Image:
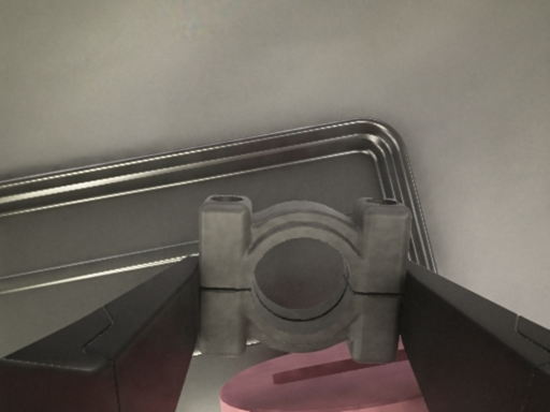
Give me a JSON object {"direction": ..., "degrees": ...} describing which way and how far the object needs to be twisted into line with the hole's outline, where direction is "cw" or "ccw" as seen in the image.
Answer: {"direction": "ccw", "degrees": 3}
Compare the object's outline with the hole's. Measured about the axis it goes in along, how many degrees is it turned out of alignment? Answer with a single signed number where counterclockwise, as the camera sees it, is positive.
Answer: -3 degrees
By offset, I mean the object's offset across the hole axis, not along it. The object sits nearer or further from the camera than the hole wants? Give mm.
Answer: Nearer, 35 mm.
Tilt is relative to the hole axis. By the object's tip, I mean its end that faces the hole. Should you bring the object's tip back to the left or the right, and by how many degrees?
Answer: The right, 13°
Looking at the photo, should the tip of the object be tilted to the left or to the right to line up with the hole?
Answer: To the right.
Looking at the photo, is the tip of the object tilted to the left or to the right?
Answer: To the left.
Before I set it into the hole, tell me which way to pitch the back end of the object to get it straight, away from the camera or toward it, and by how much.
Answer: Away from the camera by 20°
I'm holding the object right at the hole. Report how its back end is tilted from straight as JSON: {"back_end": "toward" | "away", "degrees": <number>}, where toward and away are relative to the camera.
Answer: {"back_end": "toward", "degrees": 20}
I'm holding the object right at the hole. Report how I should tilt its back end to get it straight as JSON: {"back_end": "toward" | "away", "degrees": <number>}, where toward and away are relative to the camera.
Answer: {"back_end": "away", "degrees": 20}
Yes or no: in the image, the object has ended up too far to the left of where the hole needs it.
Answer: Yes
